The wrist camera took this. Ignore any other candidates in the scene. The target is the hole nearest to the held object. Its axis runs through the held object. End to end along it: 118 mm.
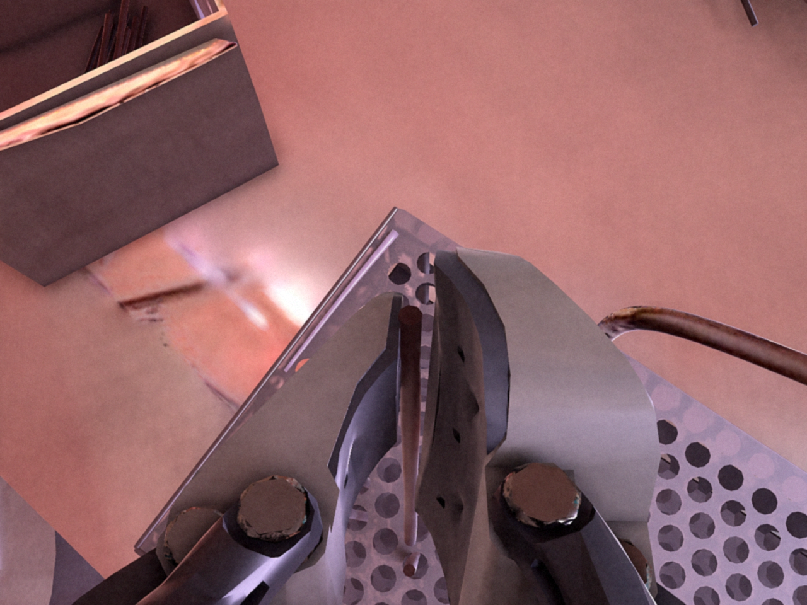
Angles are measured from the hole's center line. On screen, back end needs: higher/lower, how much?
Lower, 18°
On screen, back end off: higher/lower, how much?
Higher, 18°
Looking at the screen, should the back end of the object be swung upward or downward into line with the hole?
downward
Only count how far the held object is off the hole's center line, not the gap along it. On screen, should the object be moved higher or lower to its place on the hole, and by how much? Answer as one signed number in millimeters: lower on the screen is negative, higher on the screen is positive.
+2.4 mm
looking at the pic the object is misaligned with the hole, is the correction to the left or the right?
to the right
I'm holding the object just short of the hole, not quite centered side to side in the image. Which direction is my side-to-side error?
Leftward.
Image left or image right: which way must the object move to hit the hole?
Image right
